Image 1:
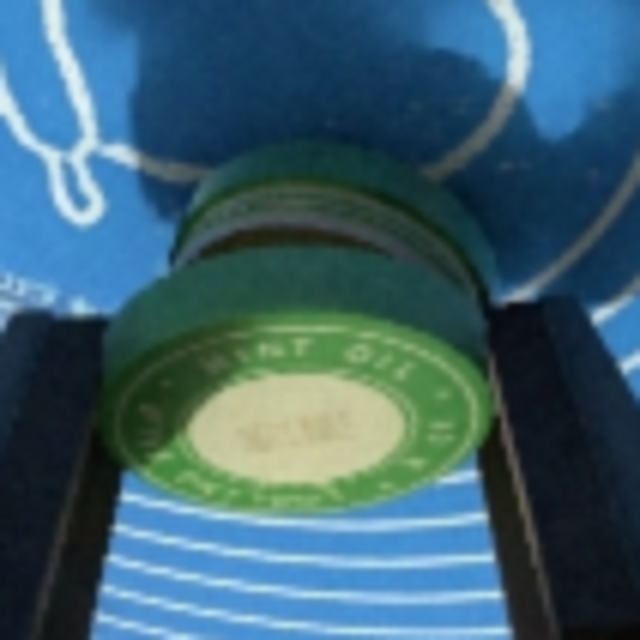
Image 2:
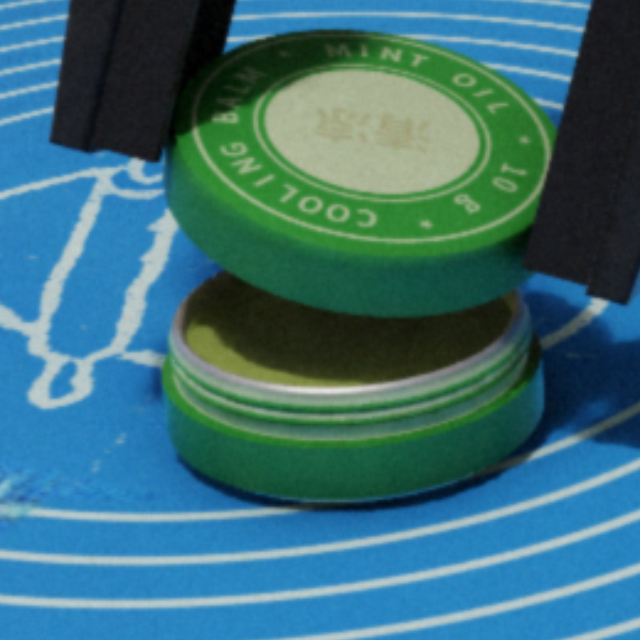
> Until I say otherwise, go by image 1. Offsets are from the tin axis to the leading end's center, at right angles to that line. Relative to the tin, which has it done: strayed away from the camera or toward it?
toward
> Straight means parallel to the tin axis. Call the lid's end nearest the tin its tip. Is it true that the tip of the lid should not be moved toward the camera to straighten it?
Yes
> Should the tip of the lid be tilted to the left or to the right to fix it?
The tip should be tilted to the right.
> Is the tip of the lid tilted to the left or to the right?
The tip is tilted to the left.
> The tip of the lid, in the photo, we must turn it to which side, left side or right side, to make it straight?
right
